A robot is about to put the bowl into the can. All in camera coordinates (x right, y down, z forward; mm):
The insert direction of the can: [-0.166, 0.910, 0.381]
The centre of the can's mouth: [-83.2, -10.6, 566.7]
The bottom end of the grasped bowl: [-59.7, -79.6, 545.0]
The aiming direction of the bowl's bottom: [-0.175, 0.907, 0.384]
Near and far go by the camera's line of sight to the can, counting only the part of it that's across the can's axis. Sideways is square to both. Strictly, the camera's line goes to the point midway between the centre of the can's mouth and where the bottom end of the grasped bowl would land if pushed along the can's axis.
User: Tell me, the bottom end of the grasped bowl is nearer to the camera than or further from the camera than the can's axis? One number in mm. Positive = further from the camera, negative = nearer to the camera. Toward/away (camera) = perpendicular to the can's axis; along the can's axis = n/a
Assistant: 5.7
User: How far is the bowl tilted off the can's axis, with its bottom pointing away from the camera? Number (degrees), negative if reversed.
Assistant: 0
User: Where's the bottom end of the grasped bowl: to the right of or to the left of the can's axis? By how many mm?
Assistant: 11.6 mm right
